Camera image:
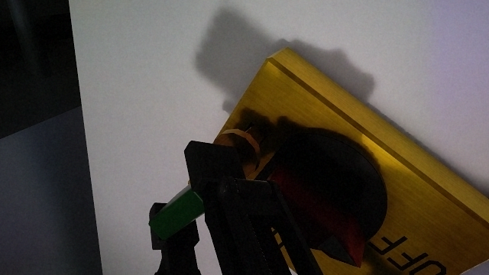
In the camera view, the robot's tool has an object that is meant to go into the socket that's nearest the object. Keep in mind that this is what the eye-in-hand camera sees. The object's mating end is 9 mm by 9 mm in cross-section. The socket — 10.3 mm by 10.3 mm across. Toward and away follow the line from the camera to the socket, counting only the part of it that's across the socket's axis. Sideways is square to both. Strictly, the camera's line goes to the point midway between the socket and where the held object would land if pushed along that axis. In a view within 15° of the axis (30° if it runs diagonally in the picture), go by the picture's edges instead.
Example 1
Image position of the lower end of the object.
(255, 133)

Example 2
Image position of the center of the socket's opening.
(254, 135)

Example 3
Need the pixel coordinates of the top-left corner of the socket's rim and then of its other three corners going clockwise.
(251, 123), (266, 135), (256, 148), (242, 136)

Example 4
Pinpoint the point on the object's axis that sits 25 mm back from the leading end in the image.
(236, 154)

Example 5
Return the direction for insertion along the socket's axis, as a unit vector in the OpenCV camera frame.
[0.41, -0.41, 0.81]

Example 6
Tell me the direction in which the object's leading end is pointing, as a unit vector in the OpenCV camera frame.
[0.41, -0.41, 0.81]

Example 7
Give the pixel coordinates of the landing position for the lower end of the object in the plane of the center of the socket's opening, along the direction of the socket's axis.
(256, 131)

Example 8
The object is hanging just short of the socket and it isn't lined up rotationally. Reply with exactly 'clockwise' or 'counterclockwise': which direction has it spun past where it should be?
clockwise

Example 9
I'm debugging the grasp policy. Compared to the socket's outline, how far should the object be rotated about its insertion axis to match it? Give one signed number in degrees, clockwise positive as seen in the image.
-13°

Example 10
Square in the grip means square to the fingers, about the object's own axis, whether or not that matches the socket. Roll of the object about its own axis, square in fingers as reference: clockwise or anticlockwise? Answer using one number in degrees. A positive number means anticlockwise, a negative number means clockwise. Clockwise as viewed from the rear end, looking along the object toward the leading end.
-12

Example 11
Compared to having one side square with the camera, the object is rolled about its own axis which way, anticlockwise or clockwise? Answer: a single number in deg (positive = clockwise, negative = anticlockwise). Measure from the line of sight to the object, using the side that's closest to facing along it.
6

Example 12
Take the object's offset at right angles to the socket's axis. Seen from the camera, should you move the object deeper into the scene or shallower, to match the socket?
Deeper

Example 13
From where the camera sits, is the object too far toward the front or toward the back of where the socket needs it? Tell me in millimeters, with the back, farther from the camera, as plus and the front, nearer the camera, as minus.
-3 mm
